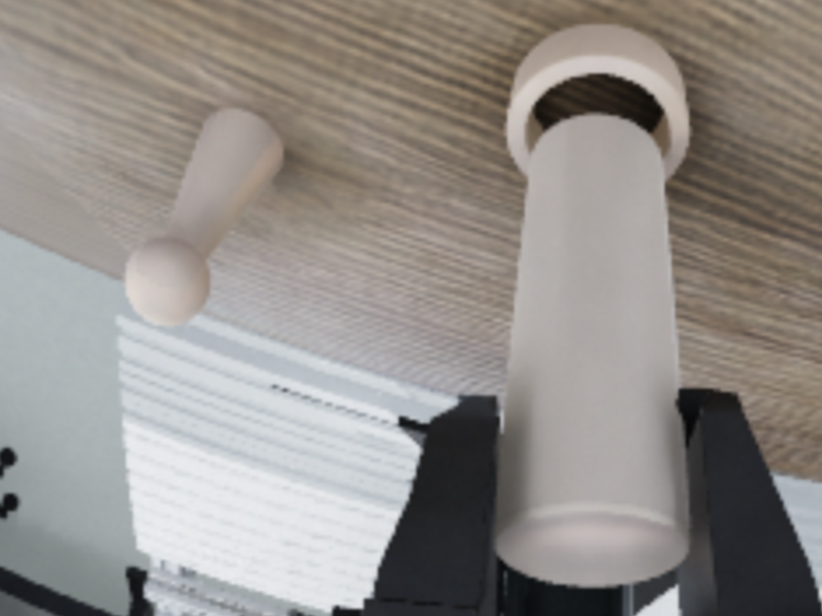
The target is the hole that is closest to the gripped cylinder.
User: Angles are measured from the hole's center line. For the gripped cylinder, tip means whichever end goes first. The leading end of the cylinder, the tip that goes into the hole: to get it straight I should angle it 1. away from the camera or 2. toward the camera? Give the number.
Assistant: 1
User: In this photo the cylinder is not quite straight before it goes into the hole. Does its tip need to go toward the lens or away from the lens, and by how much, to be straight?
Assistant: Away from the lens, 2°
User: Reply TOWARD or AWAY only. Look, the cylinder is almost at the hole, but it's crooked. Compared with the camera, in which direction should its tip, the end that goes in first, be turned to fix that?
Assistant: AWAY
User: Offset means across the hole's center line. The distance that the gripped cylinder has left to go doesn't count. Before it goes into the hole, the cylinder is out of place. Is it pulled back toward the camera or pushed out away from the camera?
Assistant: Pushed out
